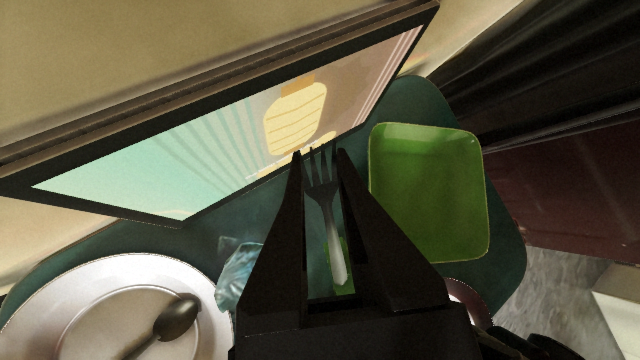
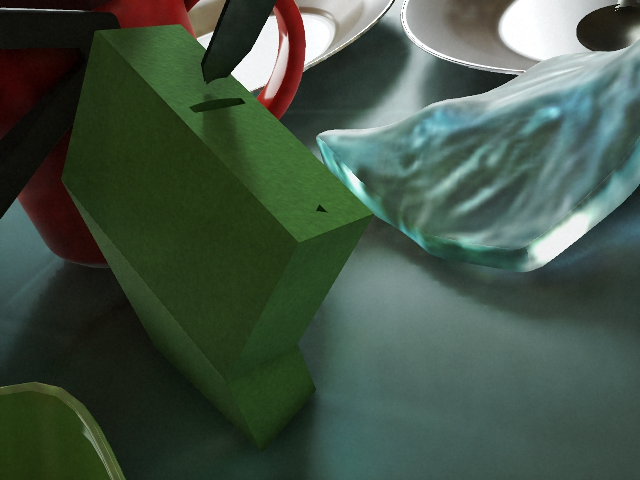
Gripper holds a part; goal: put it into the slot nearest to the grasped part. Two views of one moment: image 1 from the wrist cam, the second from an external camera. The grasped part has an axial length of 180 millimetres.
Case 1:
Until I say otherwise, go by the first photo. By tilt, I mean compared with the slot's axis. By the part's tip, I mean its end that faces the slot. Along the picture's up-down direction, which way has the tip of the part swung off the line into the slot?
Downward
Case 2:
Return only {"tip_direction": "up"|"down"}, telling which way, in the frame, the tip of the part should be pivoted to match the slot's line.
{"tip_direction": "up"}
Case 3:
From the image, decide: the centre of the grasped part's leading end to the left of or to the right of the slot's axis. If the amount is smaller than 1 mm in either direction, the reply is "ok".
Left
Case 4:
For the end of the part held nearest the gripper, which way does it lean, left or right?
right
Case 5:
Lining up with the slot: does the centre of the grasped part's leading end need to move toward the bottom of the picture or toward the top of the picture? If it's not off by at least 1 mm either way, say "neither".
Up
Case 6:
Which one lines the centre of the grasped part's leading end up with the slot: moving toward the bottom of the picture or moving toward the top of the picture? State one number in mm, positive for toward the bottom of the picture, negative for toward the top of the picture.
-7.5
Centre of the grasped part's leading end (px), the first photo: (341, 284)
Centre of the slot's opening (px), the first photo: (343, 277)
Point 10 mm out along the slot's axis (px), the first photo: (341, 275)
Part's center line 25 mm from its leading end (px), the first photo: (339, 273)
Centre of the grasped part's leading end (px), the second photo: (214, 78)
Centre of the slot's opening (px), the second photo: (217, 104)
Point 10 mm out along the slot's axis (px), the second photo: (230, 68)
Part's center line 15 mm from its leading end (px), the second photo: (234, 38)
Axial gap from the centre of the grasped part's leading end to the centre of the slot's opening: 1.8 mm
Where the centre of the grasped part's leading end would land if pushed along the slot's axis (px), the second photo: (212, 84)
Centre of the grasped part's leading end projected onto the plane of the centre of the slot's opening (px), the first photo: (341, 284)
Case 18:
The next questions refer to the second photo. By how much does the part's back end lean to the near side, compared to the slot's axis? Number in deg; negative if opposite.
19
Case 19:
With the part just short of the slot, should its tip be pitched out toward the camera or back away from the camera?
Out toward the camera
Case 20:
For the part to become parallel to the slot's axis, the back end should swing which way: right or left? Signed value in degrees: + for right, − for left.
-4
